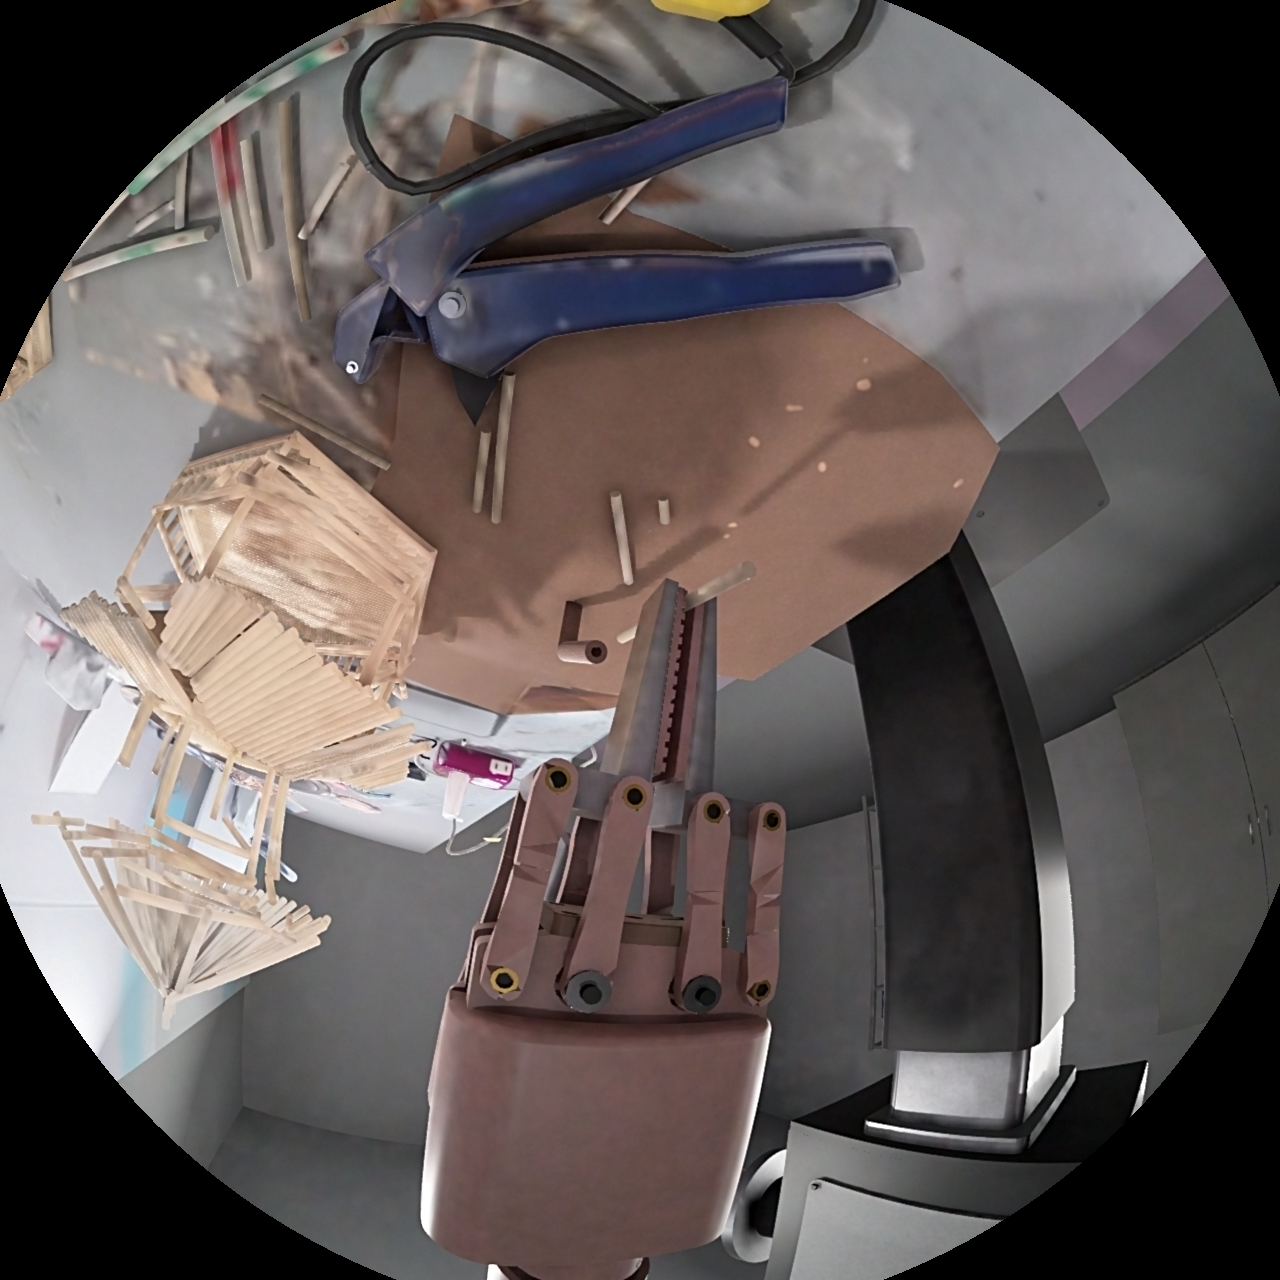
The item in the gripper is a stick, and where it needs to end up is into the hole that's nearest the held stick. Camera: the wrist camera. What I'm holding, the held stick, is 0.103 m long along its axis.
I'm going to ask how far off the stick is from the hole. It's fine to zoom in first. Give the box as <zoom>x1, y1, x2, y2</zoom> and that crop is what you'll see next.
<zoom>570, 590, 670, 690</zoom>
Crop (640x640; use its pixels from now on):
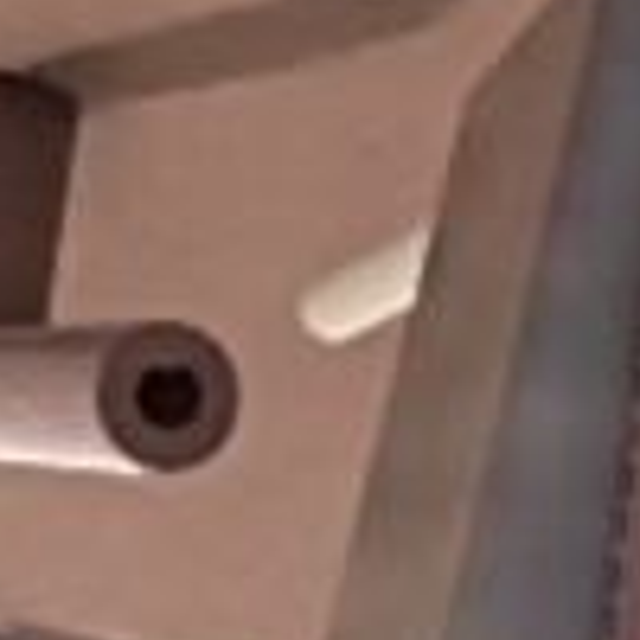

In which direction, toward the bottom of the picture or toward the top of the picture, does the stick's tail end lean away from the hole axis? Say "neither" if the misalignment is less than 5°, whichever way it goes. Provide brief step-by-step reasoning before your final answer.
Leading end at [331, 308]
10 mm back along its center line: [376, 284]
If it were straight, that would be at [387, 305]
The difference has a component of 21.5 px toward the top of the picture
At about 15.35 px/mm, that's 21.5 / 15.35 = 1.4 mm
Its tail end leans asin(1.4 / 10) = 8° that way, so its leading end points toward the bottom of the picture
=> Up

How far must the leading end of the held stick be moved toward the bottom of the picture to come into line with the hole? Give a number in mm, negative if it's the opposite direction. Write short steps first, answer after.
Leading end at [331, 308], hole at [168, 396]
Gap along the axis ≈ 12.8 mm
Pushed straight in, it lands at [266, 312]
Its miss has a component of 82.3 px toward the top of the picture
Scale that way ≈ 13.95 px/mm
Offset = 82.3 / 13.95 = 5.9 mm
=> 5.9

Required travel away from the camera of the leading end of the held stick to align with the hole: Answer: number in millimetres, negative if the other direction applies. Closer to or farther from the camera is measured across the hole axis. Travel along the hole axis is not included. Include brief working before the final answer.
Leading end at [331, 308], hole at [168, 396]
Gap along the axis ≈ 12.8 mm
Pushed straight in, it lands at [266, 312]
Its miss has a component of 99.5 px further from the camera
Scale that way ≈ 13.15 px/mm
Offset = 99.5 / 13.15 = 7.6 mm
=> -7.6
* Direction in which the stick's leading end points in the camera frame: [-0.33, 0.16, 0.93]
